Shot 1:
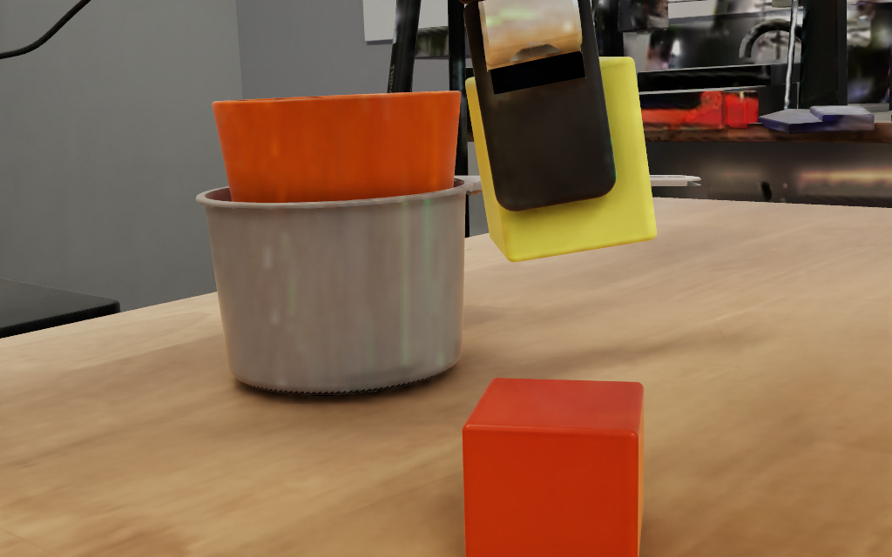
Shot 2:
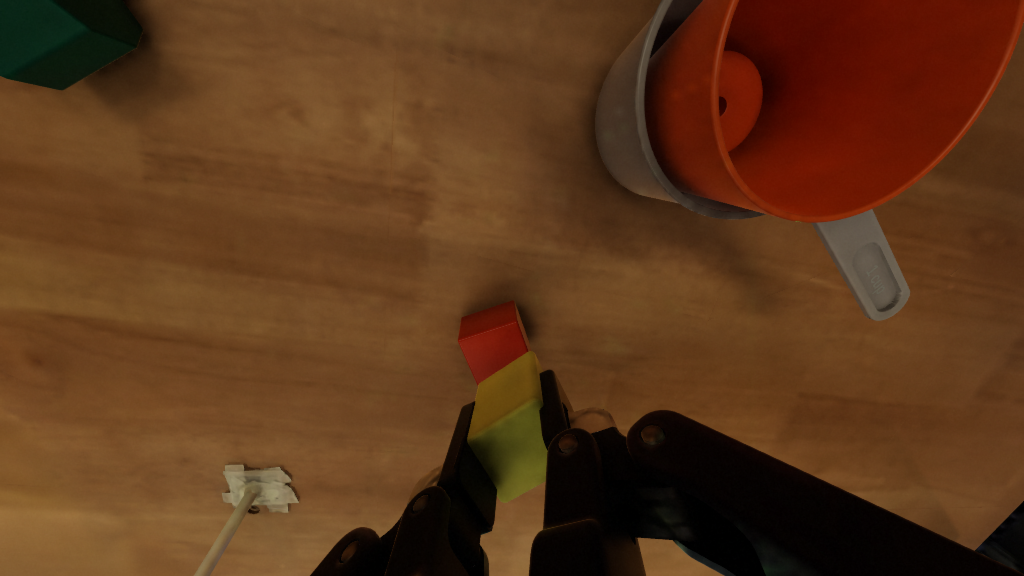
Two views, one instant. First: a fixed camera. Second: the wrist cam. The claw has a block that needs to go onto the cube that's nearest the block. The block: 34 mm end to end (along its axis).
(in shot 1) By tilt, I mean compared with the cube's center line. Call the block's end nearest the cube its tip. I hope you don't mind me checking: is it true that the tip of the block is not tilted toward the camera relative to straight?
Yes

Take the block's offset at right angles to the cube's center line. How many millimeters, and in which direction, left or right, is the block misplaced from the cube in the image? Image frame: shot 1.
3 mm, right

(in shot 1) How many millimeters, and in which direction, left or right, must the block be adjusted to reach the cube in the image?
3 mm, left

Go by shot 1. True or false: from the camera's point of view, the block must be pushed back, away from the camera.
False

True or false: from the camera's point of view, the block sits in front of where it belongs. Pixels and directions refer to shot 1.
False

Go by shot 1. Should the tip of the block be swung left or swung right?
It should be swung left.

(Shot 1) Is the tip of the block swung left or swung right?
It's swung right.

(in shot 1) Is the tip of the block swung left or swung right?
It's swung right.
